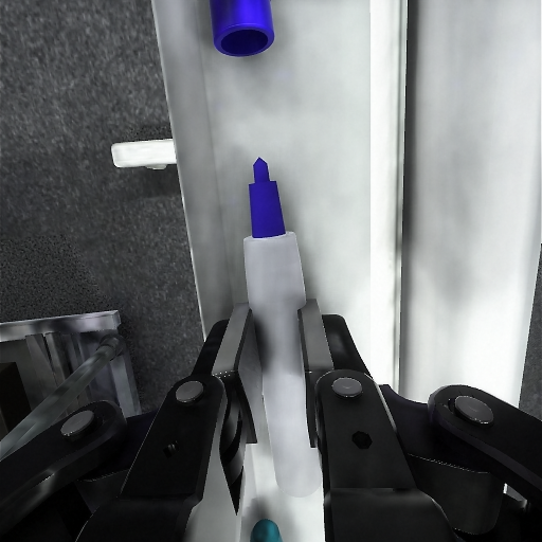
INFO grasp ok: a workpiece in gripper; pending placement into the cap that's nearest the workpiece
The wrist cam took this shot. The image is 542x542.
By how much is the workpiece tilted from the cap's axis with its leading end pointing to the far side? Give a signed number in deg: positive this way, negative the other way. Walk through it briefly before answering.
If it were straight, the workpiece would be seen about 83° from end-on
It's seen about 83° from end-on
Its back end leans 83 - 83 = 0°
Answer: 0

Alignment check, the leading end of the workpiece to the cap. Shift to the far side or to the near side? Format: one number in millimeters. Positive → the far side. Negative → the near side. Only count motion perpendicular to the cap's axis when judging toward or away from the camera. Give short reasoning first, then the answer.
Leading end at (259, 156), cap at (244, 42)
Gap along the axis ≈ 26.6 mm
Pushed straight in, it lands at (246, 46)
Its miss has a component of 3.8 px to the far side
Scale that way ≈ 2.02 px/mm
Offset = 3.8 / 2.02 = 1.9 mm
Answer: -1.9

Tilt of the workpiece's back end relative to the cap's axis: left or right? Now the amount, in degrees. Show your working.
Leading end at (259, 156)
50 mm back along its center line: (280, 321)
If it were straight, that would be at (278, 322)
The difference has a component of 1.5 px right
At about 3.13 px/mm, that's 1.5 / 3.13 = 0.5 mm
Its back end leans asin(0.5 / 50) = 1° that way, so its leading end points left
Answer: Right, 1 degree

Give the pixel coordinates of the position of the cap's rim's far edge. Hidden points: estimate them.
(245, 54)

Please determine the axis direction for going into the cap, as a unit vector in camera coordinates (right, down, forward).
[-0.11, -0.96, -0.24]

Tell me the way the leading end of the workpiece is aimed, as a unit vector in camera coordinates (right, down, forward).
[-0.12, -0.96, -0.24]

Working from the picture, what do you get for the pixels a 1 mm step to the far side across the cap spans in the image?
2.1
